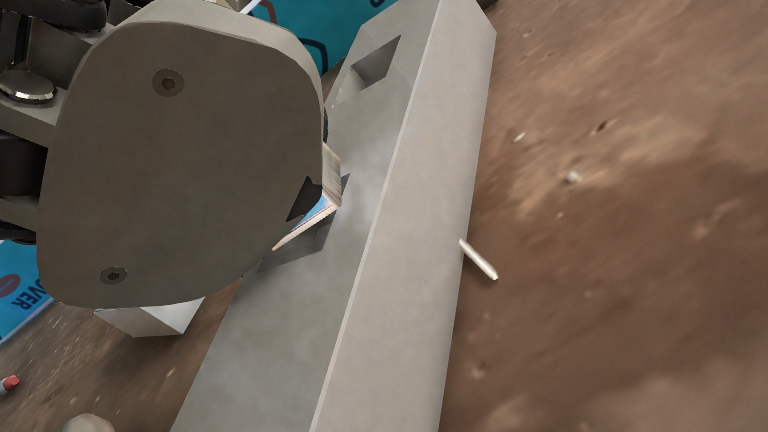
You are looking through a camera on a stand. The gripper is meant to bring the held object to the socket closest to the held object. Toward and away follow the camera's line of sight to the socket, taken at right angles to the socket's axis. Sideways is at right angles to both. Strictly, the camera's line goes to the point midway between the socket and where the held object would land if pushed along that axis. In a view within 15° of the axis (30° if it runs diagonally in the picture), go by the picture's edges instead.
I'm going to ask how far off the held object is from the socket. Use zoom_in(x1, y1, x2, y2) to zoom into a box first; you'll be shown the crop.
zoom_in(180, 90, 430, 340)
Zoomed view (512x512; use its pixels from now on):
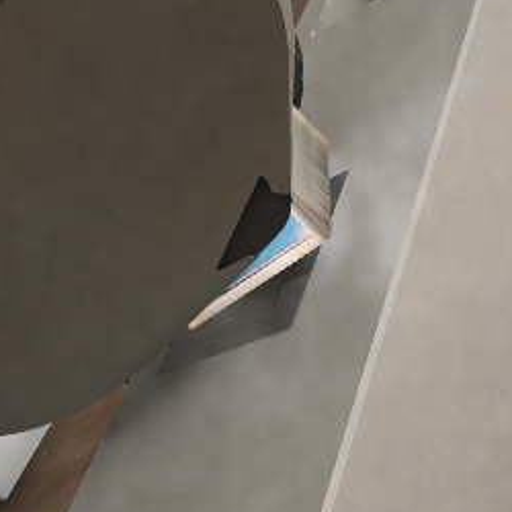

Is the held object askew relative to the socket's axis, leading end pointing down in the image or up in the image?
down

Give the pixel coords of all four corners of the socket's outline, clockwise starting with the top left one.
(223, 227), (349, 168), (290, 328), (155, 377)

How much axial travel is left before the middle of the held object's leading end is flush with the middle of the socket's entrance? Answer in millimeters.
2 mm

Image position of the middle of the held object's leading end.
(262, 231)

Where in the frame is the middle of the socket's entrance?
(253, 272)

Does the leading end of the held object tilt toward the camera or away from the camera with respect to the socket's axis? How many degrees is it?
0.7° away

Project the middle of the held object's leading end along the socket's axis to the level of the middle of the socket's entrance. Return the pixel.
(275, 242)

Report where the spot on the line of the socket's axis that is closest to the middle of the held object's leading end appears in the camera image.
(240, 260)

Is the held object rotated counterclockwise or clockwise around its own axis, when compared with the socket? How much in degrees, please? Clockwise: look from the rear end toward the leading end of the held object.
22.2° counterclockwise

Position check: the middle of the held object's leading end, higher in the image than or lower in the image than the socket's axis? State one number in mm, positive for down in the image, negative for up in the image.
-4

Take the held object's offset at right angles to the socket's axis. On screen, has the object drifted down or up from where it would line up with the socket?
Up
